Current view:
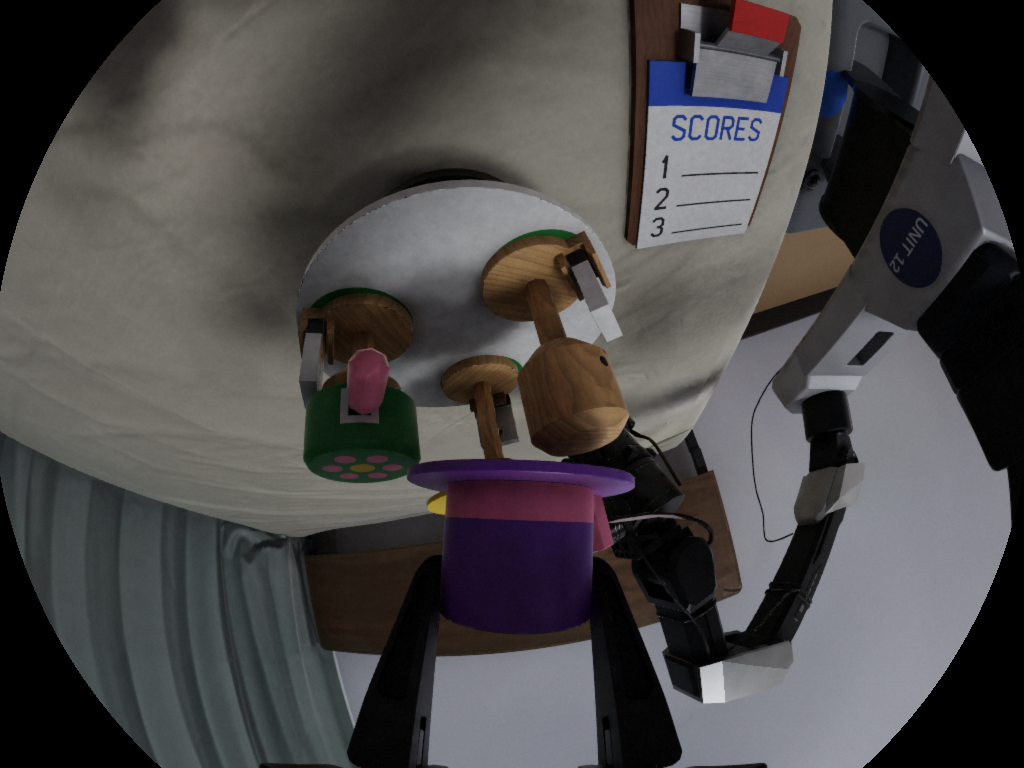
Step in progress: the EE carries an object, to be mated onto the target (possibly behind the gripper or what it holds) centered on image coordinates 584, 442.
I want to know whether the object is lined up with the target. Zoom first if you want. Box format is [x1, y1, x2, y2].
[340, 320, 690, 670]
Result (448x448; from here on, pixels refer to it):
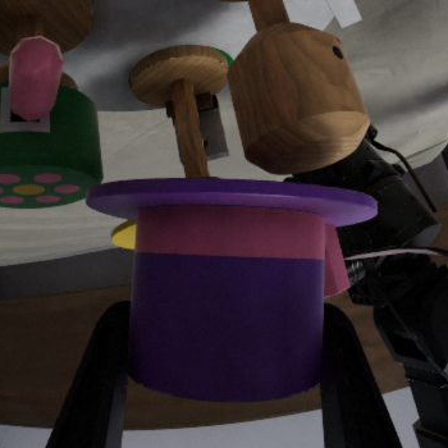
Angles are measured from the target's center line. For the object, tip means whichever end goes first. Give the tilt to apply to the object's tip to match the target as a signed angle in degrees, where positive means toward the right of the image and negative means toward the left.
-14.2°
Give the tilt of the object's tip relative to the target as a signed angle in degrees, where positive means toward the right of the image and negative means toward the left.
+14.2°
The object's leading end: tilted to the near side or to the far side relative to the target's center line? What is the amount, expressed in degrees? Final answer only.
Near side, 3.1°
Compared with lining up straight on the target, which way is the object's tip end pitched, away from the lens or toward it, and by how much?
Toward the lens, 3.1°
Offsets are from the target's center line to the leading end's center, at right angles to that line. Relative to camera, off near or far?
Near
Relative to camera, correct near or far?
Far
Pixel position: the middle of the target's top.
x=312, y=157
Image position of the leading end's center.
x=231, y=207
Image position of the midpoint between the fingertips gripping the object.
x=225, y=314
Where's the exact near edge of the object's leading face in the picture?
x=200, y=177
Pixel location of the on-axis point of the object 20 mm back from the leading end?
x=228, y=282
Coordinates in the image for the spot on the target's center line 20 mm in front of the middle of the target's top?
x=331, y=223
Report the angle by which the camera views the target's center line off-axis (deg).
73.5°
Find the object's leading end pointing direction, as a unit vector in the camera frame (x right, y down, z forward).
[0.04, -0.91, 0.40]
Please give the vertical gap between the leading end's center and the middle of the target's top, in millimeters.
10.3 mm
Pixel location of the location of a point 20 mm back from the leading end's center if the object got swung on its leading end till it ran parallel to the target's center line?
x=246, y=280
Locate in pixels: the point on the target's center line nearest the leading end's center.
x=322, y=190
